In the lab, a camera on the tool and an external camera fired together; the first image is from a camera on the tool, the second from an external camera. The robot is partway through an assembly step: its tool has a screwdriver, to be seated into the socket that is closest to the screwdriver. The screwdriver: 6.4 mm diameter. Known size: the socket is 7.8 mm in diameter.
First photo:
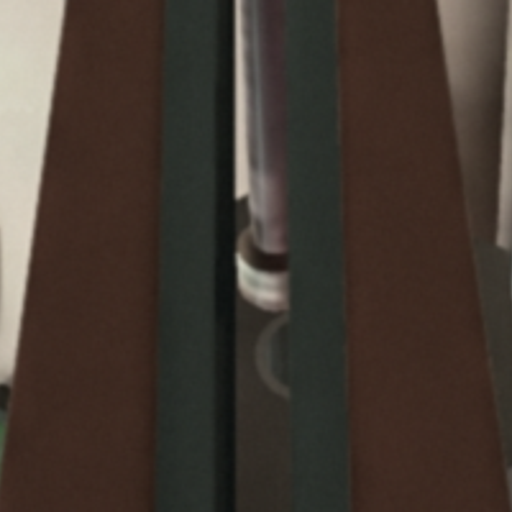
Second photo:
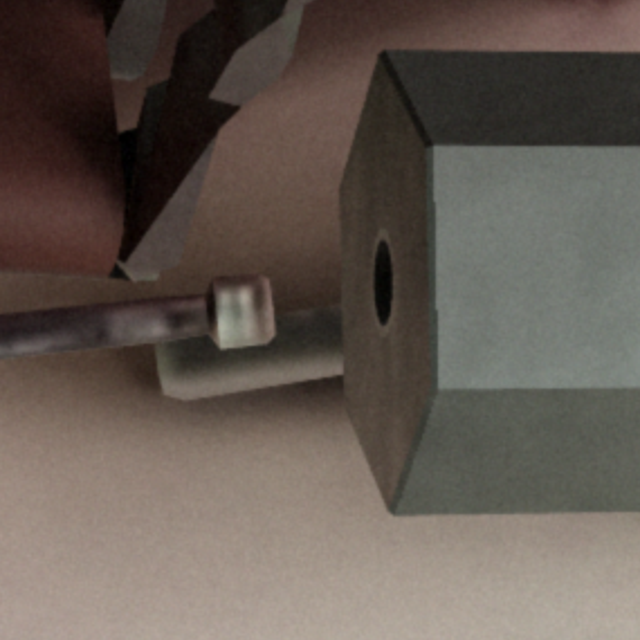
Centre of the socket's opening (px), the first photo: [311, 354]
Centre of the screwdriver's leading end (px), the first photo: [277, 288]
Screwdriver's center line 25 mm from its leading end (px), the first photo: [268, 53]
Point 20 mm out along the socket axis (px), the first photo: [307, 219]
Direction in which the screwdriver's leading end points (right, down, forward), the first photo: [0.00, 0.77, 0.63]
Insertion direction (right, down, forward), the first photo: [-0.01, 0.64, 0.77]
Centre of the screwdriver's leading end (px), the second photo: [271, 307]
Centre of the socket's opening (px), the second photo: [383, 282]
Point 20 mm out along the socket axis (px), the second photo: [162, 283]
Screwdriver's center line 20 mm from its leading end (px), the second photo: [46, 331]
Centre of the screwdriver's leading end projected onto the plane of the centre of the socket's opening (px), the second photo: [386, 306]
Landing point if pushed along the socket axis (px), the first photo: [281, 355]

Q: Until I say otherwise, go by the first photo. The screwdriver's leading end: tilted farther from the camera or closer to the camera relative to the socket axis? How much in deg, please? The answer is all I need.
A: Closer, 11.1 deg

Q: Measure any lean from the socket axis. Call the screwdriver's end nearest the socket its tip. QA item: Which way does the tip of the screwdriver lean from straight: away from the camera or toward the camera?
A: The tip leans 11.1° toward the camera.

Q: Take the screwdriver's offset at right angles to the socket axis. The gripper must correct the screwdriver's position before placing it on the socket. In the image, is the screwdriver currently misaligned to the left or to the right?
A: To the left
